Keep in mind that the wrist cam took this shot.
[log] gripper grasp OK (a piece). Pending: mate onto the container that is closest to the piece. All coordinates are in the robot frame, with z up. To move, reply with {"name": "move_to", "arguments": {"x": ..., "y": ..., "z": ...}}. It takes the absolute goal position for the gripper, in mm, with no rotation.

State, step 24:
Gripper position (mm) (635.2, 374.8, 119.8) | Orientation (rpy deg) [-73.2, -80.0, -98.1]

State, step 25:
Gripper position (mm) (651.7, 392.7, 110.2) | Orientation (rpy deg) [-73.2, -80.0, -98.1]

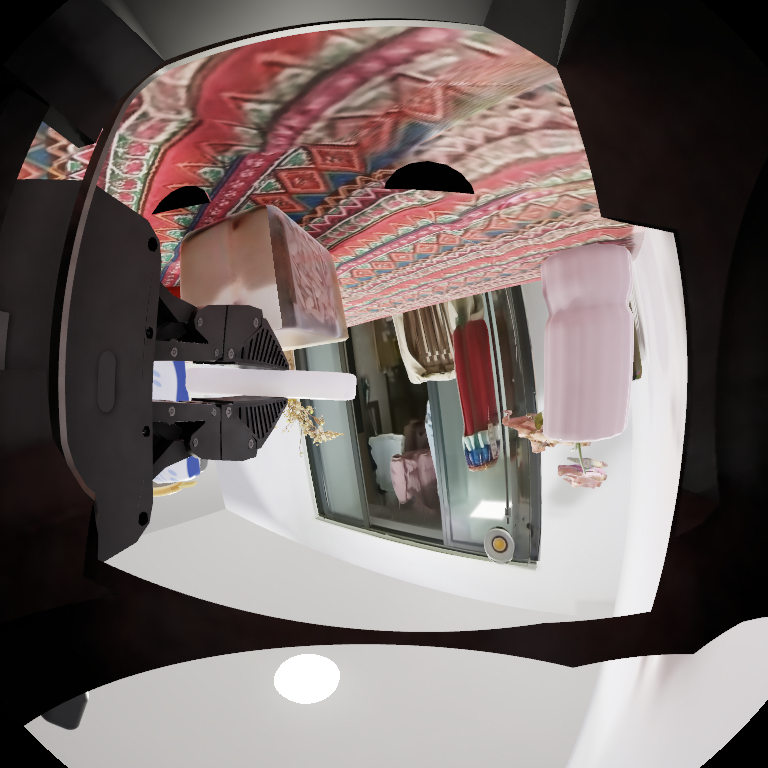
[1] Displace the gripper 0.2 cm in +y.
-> {"name": "move_to", "arguments": {"x": 651.7, "y": 394.7, "z": 110.2}}
